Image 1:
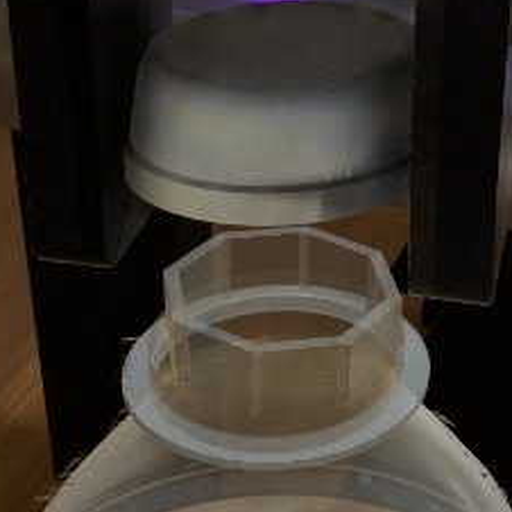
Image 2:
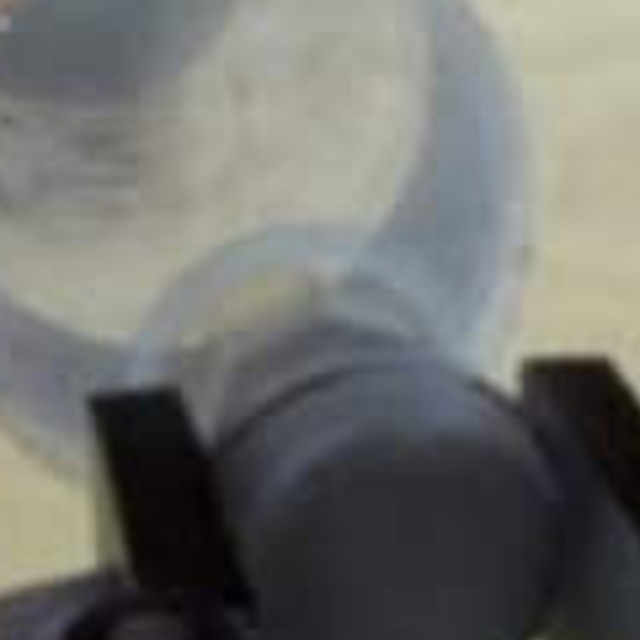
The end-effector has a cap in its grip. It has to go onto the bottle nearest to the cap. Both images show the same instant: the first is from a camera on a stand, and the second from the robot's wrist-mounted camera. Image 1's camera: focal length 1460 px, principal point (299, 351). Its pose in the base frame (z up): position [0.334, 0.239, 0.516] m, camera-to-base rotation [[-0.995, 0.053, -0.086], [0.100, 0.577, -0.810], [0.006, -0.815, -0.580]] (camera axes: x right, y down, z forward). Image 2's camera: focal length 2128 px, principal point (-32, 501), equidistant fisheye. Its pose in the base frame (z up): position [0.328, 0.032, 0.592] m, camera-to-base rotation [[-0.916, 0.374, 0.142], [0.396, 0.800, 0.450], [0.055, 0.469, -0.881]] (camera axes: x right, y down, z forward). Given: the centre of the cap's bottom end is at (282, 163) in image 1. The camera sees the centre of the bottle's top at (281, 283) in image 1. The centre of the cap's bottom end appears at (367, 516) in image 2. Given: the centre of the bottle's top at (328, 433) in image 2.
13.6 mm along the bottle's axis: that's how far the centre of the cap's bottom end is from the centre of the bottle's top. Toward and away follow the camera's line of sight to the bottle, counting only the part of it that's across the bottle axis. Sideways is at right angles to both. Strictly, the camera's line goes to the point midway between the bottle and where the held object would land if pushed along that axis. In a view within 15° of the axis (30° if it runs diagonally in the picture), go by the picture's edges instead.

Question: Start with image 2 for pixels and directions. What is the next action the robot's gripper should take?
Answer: Swing the cap's tail end 4° further from the camera, pivoting on its leading end. Shift the cap 0.6 mm nearer to the camera. Then guide it straight on.
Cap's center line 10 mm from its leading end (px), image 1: (281, 60)
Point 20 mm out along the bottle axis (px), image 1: (281, 98)
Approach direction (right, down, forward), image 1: [-0.01, 0.81, 0.58]
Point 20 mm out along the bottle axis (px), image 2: (382, 551)
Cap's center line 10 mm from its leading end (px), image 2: (393, 573)
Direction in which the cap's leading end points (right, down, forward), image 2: [-0.02, -0.41, 0.91]
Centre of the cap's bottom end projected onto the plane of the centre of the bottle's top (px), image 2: (331, 438)
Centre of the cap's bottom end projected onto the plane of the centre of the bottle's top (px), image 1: (282, 286)

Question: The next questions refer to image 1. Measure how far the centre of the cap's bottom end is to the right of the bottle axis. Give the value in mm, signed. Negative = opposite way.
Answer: +0.1
